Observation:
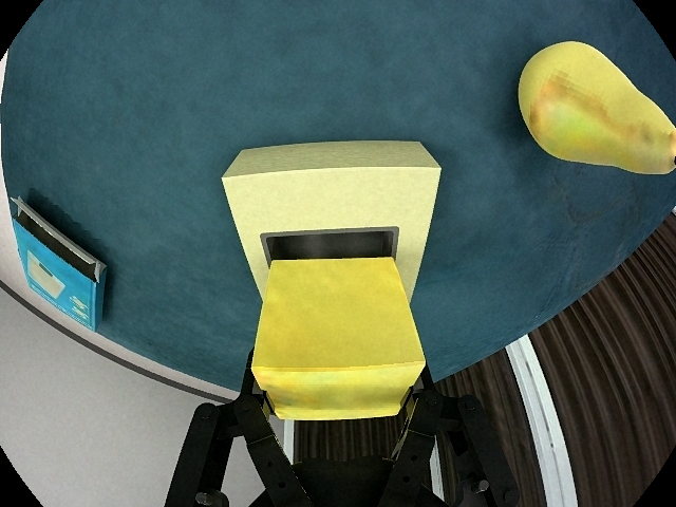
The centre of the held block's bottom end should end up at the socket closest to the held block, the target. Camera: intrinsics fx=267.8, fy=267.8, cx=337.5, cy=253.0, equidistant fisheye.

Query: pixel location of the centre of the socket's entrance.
[332, 277]
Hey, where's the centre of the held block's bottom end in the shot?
[333, 298]
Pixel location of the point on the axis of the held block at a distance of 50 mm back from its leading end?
[336, 366]
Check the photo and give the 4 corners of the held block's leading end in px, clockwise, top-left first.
[272, 258], [394, 255], [380, 326], [287, 329]
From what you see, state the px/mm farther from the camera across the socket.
1.0
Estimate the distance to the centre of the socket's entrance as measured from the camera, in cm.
17.1 cm
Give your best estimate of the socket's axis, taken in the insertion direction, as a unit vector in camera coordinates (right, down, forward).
[-0.03, -0.68, 0.73]
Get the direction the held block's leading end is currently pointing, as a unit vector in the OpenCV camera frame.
[-0.04, -0.62, 0.78]
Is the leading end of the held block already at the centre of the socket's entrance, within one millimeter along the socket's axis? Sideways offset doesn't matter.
no
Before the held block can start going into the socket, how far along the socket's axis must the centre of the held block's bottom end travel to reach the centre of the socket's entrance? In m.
0.0075 m
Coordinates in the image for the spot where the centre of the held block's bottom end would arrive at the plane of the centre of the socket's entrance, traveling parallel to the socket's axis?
[333, 289]
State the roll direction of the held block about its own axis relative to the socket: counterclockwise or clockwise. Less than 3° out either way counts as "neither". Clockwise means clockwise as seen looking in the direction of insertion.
neither
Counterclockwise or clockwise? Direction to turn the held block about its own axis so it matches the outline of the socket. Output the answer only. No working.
counterclockwise
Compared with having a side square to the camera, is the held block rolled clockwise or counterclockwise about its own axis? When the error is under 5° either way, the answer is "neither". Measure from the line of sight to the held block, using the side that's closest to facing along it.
neither
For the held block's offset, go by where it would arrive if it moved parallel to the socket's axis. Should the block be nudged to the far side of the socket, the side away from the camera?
No
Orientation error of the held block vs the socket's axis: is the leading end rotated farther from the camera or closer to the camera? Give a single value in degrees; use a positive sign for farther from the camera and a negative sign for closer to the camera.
4
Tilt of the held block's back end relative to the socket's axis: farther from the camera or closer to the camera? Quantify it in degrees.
closer, 4°
